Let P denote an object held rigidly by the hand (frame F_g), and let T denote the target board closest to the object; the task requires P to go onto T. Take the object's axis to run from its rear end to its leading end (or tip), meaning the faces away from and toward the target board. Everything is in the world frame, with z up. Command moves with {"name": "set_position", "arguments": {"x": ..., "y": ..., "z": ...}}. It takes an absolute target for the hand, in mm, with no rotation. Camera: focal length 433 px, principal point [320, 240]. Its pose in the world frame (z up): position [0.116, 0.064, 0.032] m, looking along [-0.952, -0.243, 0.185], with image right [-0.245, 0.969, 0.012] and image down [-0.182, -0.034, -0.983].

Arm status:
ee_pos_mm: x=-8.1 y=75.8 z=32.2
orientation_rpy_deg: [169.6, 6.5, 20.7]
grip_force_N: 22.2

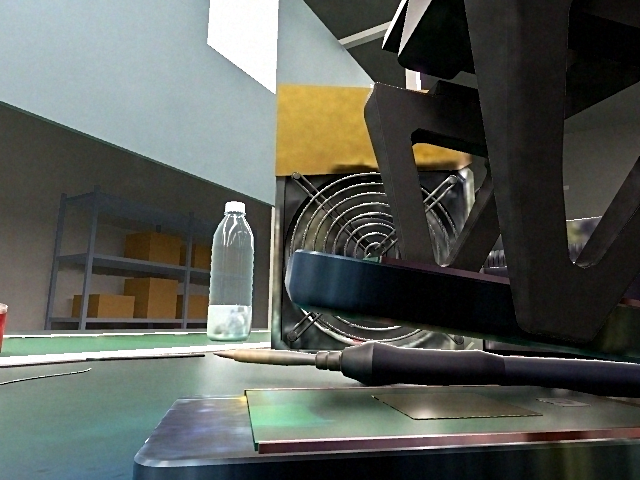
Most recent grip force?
22.2 N
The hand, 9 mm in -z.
{"name": "set_position", "arguments": {"x": -8.1, "y": 75.8, "z": 23.2}}
